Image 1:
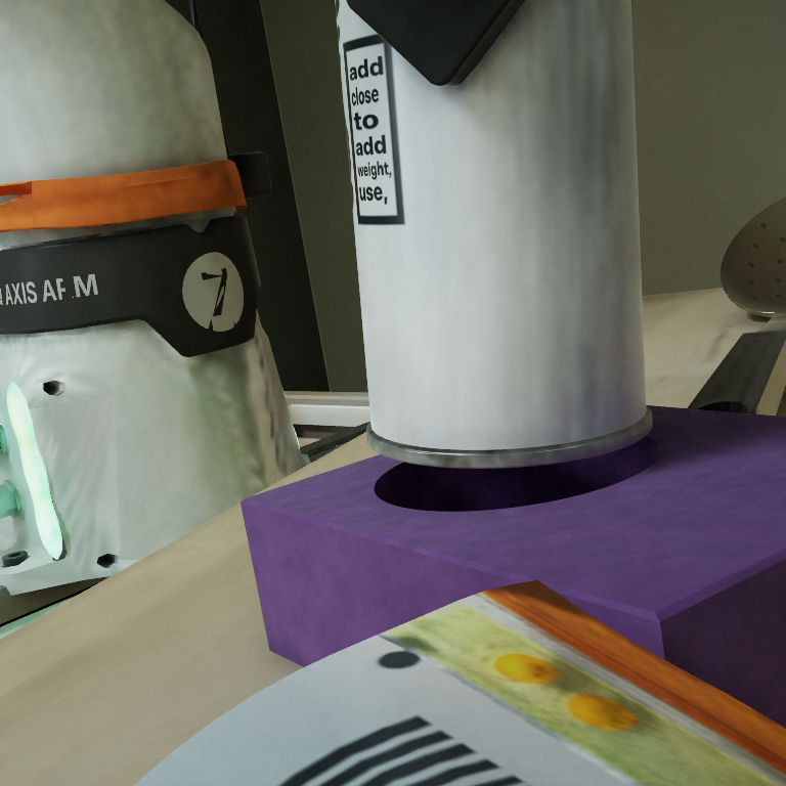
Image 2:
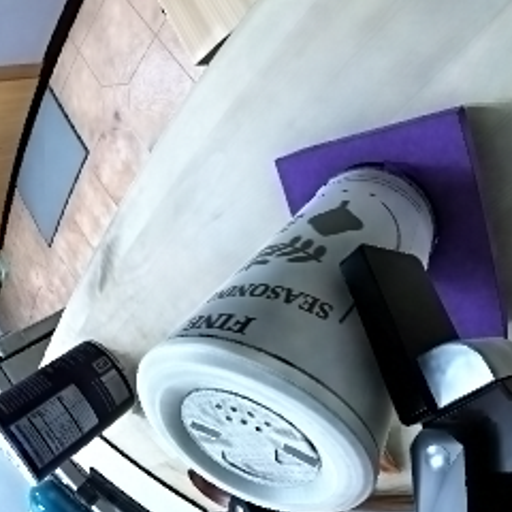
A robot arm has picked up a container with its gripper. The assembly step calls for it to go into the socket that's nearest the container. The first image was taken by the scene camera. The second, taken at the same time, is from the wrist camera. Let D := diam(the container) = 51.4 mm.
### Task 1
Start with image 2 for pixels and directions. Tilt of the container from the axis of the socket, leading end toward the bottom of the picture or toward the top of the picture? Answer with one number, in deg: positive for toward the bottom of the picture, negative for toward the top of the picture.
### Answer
-3
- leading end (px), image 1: x=507, y=430
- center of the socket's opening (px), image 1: x=515, y=465
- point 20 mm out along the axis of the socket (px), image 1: x=499, y=358
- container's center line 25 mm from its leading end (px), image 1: x=499, y=293
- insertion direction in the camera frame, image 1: [0.16, 0.97, 0.18]
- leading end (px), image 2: x=371, y=227
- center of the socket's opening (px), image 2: x=375, y=224
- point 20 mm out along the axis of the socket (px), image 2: x=361, y=241
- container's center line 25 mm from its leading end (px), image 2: x=356, y=255
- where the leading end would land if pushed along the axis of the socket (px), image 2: x=375, y=222
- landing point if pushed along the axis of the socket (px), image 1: x=513, y=464
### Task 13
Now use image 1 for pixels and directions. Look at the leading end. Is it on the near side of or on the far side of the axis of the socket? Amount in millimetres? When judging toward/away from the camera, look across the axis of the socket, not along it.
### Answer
0.7 mm to the far side
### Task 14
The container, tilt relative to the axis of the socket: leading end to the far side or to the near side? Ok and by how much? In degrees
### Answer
1° to the far side
